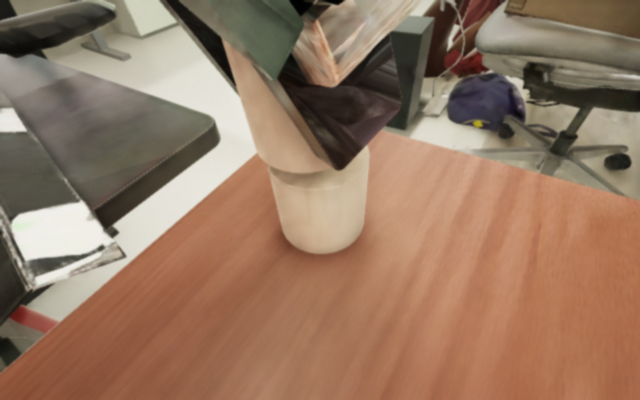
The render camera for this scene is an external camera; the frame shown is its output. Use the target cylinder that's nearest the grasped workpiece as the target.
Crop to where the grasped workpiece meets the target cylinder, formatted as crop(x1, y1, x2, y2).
crop(180, 0, 410, 230)
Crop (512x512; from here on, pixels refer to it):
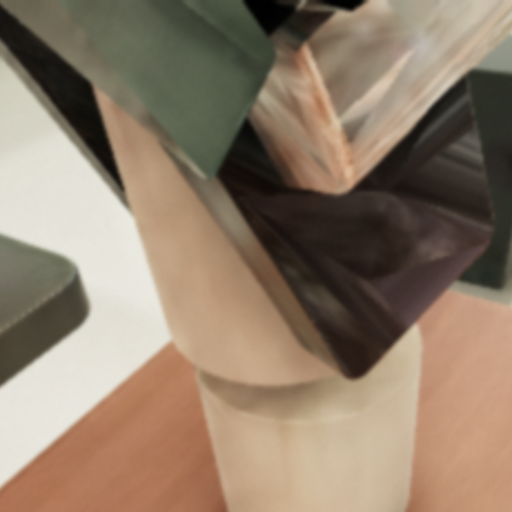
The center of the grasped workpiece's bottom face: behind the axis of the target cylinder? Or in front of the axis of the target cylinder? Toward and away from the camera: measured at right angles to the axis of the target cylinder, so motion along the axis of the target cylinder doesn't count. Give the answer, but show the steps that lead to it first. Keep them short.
Bottom at (285, 304), target cylinder at (306, 340)
Gap along the axis ≈ 4.3 mm
Pushed straight on, it lands at (288, 333)
Its miss has a component of 9.2 px away from the viewer
Scale that way ≈ 4.88 px/mm
Offset = 9.2 / 4.88 = 1.9 mm
Final answer: behind
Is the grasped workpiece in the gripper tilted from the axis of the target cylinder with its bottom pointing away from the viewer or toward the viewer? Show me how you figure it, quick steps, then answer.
If it were straight, the grasped workpiece would be seen about 55° from end-on
It's seen about 53° from end-on
Its tail end leans 55 - 53 = 2° toward the viewer, so its bottom points away from the viewer
Final answer: away
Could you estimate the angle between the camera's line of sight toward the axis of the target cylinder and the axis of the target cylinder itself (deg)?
52 degrees
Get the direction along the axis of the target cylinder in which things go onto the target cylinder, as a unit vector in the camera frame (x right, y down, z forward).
[0.07, 0.68, 0.73]
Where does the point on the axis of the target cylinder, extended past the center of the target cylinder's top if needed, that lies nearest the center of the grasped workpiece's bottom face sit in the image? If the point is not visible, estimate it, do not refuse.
(303, 312)
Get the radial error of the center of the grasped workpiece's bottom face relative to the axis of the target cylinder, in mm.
2.8 mm
